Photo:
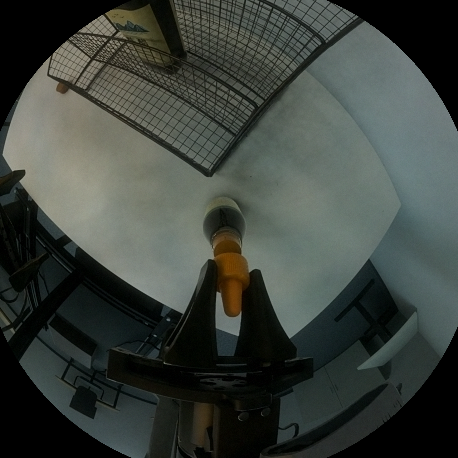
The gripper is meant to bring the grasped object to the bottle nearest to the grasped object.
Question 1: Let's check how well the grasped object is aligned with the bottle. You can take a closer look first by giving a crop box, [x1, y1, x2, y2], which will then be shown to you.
[180, 210, 300, 330]
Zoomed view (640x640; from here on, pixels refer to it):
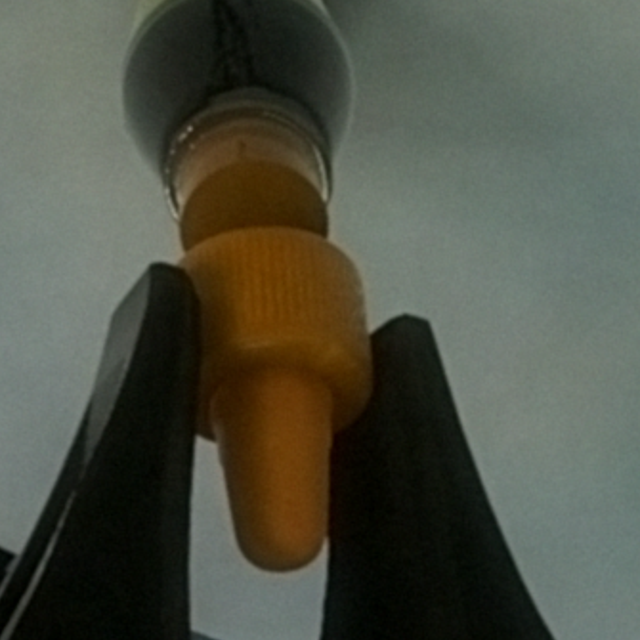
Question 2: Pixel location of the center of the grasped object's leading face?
[262, 295]
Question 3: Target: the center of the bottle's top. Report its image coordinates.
[254, 229]
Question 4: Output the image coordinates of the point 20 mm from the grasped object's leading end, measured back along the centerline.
[270, 401]
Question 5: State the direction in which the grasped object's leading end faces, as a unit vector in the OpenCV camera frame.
[-0.06, -0.61, 0.79]
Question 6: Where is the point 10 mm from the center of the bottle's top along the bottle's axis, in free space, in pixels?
[258, 259]
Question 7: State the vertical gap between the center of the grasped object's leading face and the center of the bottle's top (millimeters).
13.6 mm
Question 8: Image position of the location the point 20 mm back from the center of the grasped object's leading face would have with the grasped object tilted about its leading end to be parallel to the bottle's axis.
[272, 370]
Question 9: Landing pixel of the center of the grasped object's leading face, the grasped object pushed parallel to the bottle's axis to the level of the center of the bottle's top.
[257, 253]
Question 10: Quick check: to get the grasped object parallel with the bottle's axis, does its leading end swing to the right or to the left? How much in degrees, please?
Left, 2 degrees
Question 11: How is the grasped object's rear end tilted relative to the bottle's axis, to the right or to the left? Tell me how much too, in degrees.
Left, 2 degrees
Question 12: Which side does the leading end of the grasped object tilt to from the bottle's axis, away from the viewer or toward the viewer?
Toward
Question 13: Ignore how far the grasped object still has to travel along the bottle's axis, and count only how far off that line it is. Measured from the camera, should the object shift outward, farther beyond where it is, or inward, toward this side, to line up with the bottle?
Inward
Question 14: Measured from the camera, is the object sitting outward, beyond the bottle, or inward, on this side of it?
Outward
